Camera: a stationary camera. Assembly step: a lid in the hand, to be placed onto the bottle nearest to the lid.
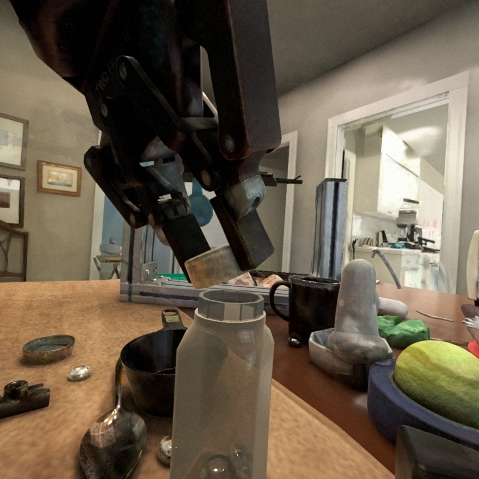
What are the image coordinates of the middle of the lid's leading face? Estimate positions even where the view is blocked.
[229, 274]
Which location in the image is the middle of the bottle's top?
[231, 295]
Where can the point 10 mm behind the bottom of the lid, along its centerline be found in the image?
[223, 257]
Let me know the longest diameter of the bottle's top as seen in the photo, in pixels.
65 px
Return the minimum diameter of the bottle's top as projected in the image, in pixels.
14 px
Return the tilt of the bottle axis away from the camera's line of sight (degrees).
78 deg
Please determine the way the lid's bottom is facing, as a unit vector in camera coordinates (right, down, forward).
[0.36, 0.93, 0.02]
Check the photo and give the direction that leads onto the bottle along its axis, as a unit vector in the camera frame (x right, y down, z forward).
[-0.06, 1.00, -0.01]
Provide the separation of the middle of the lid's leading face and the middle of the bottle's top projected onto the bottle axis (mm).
12 mm
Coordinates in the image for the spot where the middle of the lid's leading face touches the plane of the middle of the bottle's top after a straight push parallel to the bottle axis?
[228, 295]
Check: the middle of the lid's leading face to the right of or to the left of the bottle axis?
left
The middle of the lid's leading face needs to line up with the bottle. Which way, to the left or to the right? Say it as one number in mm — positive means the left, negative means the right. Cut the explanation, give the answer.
-2
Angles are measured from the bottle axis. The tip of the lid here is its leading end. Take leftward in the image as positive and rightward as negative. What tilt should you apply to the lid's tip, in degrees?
25°
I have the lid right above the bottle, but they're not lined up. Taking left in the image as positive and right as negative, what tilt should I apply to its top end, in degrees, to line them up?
-25°
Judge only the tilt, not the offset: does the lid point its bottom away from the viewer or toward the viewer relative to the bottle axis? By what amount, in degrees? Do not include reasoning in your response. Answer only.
away, 1 deg
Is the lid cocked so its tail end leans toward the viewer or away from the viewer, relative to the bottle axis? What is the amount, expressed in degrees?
toward, 1 deg
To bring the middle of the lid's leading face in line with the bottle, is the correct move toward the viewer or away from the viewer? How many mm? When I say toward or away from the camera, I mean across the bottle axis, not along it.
Unclear from this view: probably between 6 mm toward and 5 mm away. A closer look or another angle would help.
